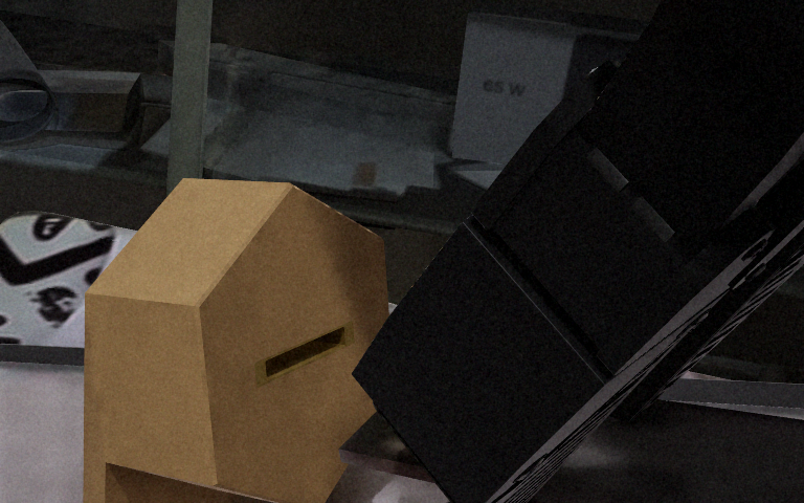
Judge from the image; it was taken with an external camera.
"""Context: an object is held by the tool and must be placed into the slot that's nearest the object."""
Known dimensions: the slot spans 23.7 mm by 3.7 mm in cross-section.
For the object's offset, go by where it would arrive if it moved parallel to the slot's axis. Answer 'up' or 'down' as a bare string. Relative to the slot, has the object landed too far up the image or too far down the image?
down
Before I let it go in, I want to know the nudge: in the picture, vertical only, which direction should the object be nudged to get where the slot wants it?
Up
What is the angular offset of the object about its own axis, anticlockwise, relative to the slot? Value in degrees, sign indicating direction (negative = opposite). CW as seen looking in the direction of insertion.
10.9
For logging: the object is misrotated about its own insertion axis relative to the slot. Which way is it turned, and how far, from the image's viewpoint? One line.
counterclockwise 10.9 degrees
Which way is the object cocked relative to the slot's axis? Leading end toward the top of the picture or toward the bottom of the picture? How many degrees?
Down, 0.6 degrees
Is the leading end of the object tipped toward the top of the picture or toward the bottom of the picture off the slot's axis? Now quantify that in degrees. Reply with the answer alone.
Down, 0.6 degrees
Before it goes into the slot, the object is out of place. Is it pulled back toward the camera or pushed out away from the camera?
Pushed out
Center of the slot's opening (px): (307, 352)
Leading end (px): (368, 424)
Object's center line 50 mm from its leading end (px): (613, 462)
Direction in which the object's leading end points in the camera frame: [-0.83, -0.05, 0.56]
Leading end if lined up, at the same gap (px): (343, 357)
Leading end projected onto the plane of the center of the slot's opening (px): (332, 418)
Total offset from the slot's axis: 16.0 mm
